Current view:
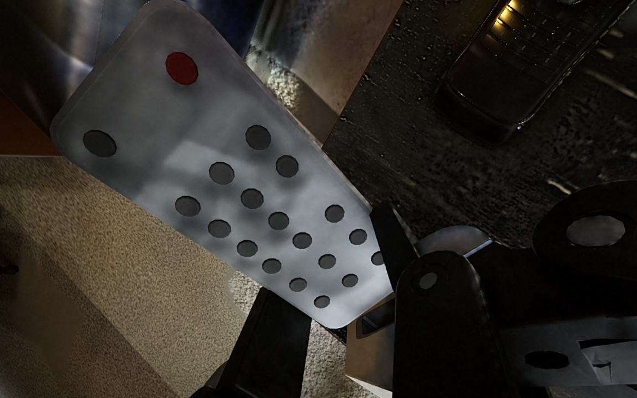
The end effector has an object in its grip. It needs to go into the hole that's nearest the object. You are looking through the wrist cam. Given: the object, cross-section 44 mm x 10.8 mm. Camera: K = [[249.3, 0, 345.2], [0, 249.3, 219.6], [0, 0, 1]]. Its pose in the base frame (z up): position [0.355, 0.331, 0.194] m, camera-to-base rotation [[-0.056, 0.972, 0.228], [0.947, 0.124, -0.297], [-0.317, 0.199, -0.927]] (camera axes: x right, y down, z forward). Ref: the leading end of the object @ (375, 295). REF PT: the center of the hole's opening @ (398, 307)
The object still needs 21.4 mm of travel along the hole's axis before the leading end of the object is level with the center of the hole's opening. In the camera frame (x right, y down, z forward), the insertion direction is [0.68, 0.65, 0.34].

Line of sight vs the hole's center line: 49°
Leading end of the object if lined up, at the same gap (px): (368, 281)
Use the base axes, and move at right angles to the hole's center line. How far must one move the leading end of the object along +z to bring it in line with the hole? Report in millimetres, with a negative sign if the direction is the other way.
-9
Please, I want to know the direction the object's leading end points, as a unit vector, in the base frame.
[0.68, 0.53, -0.51]
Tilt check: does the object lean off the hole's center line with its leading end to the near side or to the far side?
Far side
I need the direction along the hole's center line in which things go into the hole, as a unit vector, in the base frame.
[0.67, 0.62, -0.40]
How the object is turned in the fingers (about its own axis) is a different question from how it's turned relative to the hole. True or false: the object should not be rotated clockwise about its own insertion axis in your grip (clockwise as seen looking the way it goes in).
False
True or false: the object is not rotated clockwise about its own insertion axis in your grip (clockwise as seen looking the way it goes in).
True
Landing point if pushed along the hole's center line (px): (406, 322)
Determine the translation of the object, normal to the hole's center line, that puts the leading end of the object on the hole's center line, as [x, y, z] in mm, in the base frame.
[-0.8, -4.8, -8.8]
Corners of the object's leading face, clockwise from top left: (337, 312), (409, 259), (419, 274), (340, 331)
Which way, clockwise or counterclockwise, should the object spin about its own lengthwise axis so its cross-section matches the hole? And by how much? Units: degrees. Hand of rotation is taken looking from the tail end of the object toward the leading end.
Clockwise, 11°
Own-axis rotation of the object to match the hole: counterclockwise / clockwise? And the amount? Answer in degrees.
Clockwise, 11°
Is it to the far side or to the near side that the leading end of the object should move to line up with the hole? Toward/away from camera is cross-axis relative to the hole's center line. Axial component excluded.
Far side
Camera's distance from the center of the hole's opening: 12.5 cm
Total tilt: 8°
